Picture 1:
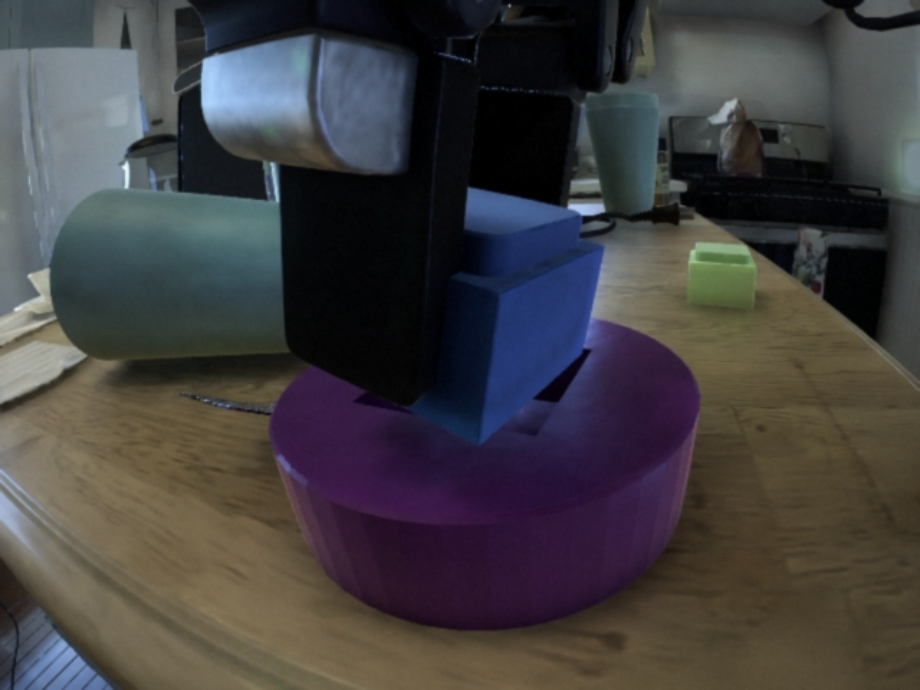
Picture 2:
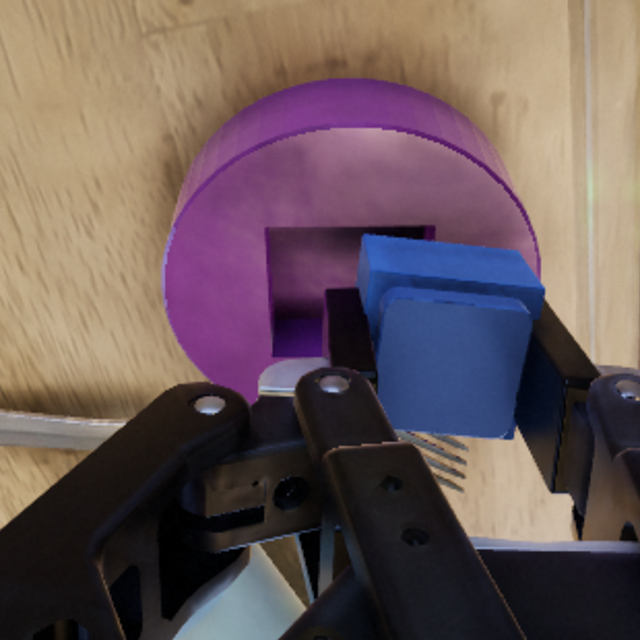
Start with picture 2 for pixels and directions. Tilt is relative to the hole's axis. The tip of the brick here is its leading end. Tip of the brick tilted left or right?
Left
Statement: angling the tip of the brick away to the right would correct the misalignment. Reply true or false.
true
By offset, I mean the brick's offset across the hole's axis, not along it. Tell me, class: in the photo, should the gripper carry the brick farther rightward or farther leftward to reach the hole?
It should carry it farther leftward.
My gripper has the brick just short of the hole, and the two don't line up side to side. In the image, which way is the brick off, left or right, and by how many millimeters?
Right, 16 mm
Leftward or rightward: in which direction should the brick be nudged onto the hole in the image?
Leftward
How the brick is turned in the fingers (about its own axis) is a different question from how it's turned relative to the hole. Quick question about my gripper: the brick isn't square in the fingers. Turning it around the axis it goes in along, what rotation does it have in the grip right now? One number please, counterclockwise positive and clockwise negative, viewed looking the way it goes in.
-5°
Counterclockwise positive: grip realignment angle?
+5°
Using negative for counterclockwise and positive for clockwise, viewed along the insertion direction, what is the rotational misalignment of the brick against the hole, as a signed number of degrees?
+8°
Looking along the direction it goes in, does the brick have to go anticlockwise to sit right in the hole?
Yes
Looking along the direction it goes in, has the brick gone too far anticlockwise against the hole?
No
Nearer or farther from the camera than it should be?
nearer
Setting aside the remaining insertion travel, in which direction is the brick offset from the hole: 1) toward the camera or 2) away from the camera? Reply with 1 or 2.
1
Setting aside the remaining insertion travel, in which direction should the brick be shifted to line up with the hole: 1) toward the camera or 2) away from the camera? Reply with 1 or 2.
2
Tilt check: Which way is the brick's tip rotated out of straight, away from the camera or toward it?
The tip is rotated 12° away from the camera.
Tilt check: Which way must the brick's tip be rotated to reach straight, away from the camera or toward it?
The tip must be rotated 12° toward the camera.
